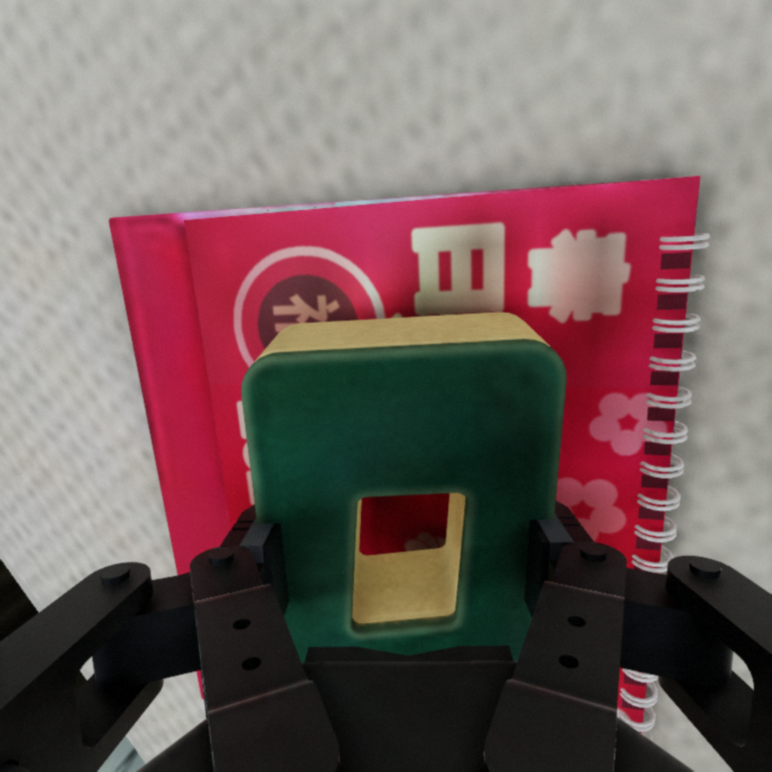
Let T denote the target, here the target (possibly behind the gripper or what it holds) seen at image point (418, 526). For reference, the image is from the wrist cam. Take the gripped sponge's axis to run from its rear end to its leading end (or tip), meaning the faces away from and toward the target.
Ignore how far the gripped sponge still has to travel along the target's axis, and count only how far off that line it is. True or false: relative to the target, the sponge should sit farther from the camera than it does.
True
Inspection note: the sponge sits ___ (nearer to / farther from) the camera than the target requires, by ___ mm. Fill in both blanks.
Nearer to, 19 mm
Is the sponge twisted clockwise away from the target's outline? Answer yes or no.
Yes
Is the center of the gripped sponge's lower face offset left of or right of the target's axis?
Left
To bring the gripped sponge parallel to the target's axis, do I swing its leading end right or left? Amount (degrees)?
Right, 14°
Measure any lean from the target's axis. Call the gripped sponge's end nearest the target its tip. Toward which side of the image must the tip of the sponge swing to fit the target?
Right
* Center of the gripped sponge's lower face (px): x=403, y=503
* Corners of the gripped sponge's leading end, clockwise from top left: x=270, y=317, x=532, y=310, x=511, y=652, x=303, y=653
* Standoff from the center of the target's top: 19 mm
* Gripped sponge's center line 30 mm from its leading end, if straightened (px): x=375, y=565
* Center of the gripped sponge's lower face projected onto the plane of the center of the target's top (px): x=417, y=473
